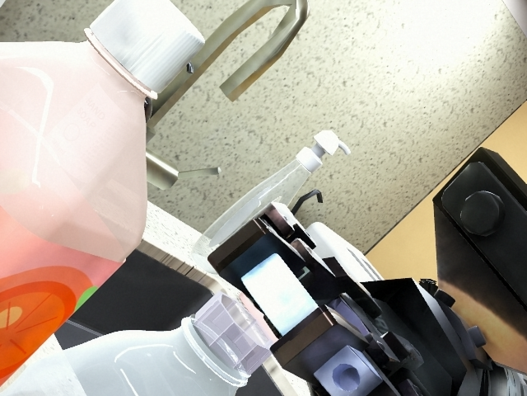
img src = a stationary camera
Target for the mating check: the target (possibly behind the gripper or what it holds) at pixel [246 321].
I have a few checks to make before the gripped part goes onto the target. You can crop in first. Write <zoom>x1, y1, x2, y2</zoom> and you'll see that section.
<zoom>190, 240, 340, 390</zoom>
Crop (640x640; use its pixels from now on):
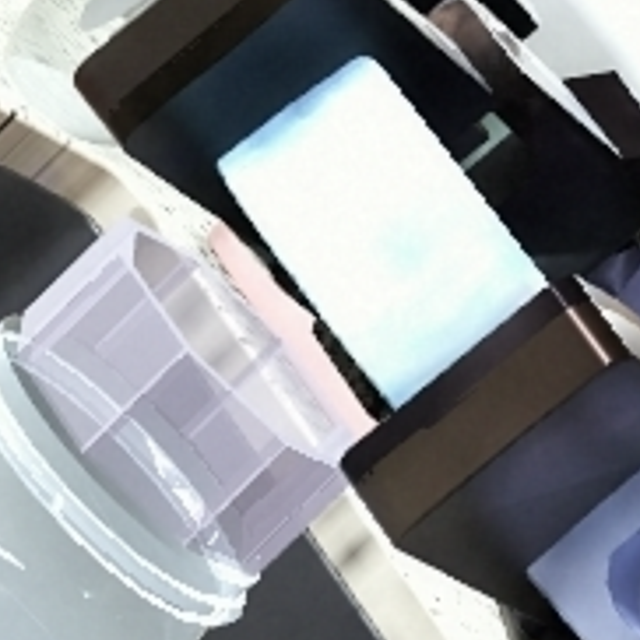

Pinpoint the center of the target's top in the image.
(238, 345)

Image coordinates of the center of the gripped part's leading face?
(346, 335)

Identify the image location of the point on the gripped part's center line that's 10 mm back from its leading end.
(451, 253)

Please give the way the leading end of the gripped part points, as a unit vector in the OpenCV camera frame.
[-0.79, 0.61, -0.02]

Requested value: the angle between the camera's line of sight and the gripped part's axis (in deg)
88°

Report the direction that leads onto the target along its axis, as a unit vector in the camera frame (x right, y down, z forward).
[-0.70, 0.70, 0.14]

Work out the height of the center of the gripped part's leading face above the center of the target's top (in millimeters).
7.4 mm

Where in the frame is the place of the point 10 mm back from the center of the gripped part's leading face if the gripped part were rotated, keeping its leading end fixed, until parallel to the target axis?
(440, 244)

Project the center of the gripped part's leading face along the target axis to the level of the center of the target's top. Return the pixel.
(276, 402)

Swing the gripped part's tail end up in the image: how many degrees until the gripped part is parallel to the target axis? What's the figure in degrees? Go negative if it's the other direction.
6

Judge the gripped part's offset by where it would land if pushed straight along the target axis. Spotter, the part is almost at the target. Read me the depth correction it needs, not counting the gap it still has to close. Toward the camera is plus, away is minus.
-3.8 mm

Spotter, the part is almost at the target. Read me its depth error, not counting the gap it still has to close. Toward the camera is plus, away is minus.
+3.8 mm

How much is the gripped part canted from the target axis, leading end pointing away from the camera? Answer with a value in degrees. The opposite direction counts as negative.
-10

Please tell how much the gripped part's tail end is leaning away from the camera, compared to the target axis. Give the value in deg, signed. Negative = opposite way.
10
